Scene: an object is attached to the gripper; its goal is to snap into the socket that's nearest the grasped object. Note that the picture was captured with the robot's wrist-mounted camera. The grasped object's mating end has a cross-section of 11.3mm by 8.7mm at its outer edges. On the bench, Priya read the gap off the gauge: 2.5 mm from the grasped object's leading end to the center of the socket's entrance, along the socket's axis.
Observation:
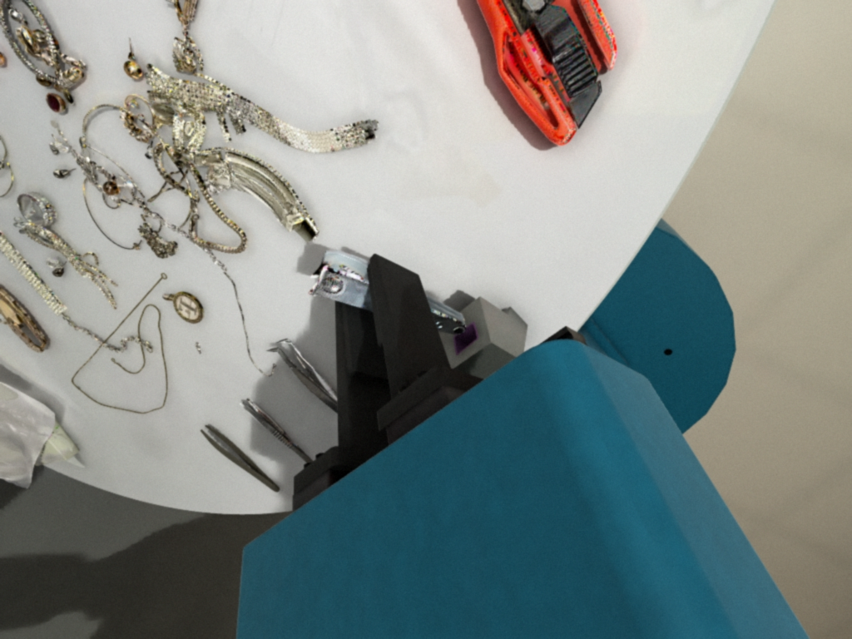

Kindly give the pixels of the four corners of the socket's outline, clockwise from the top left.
(454, 337), (473, 323), (477, 339), (457, 353)
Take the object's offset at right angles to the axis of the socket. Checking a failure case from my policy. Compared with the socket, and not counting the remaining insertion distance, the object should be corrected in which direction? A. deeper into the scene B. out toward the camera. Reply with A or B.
B
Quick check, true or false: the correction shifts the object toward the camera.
True
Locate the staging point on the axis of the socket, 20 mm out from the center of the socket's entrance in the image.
(435, 321)
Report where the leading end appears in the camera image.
(463, 327)
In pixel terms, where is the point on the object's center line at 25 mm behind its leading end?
(423, 310)
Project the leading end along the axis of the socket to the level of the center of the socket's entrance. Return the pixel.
(466, 329)
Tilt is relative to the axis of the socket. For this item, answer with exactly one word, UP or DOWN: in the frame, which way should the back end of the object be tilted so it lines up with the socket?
UP
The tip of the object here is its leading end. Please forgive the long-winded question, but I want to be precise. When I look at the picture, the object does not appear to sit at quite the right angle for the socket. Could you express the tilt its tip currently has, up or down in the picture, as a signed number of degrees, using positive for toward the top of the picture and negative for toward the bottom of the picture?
+6°
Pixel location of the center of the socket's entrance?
(465, 338)
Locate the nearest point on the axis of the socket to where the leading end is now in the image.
(462, 336)
